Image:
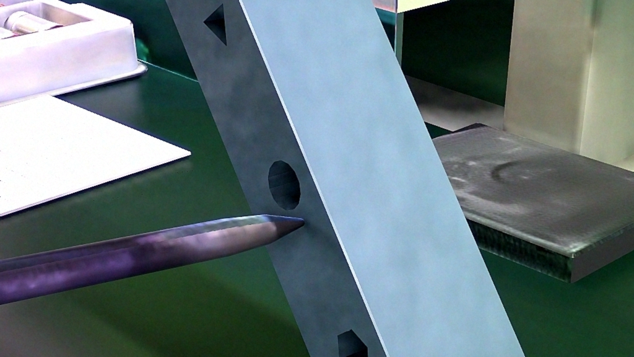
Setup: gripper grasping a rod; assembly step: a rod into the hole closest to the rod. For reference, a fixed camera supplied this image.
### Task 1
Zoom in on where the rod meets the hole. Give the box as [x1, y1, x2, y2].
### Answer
[200, 100, 400, 300]
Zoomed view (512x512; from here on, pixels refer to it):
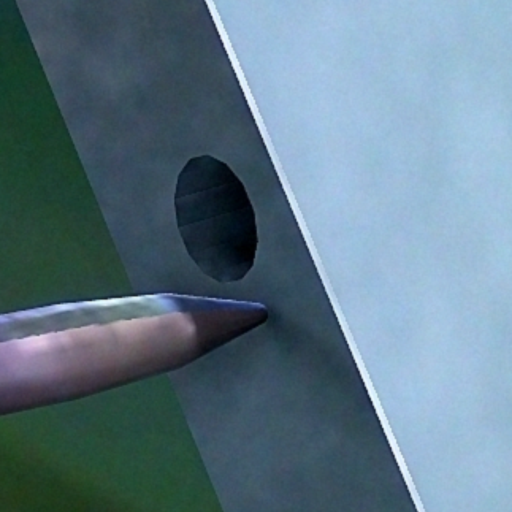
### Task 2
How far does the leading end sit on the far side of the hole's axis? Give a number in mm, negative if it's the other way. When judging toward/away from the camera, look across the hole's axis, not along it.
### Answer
-3.1
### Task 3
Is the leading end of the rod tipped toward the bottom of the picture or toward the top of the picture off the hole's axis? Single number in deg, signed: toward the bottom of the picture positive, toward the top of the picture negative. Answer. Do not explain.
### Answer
4.8
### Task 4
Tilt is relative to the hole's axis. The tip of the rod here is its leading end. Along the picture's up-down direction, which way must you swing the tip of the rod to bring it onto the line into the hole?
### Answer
Upward
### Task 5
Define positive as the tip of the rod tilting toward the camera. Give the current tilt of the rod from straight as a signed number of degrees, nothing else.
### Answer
-9.0
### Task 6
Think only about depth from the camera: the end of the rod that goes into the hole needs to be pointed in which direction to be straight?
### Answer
Toward the camera
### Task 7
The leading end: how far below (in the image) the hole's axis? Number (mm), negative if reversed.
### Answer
9.6
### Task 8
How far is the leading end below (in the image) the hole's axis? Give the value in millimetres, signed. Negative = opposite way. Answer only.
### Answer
9.6
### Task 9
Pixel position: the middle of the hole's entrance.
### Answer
(215, 219)
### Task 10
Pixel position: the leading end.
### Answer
(260, 313)
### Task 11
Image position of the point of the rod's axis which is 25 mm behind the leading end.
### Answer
(60, 353)
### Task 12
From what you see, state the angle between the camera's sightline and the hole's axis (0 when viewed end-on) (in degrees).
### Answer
54.6°
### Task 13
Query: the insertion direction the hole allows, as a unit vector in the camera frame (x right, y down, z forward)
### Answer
[0.77, -0.23, 0.60]
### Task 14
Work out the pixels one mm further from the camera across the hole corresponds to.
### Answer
6.2
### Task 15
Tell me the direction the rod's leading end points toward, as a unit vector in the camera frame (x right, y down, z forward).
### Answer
[0.69, -0.12, 0.71]
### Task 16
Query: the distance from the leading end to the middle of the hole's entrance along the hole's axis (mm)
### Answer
0.5 mm
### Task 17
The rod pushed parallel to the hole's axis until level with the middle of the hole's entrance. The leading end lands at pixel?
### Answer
(264, 312)
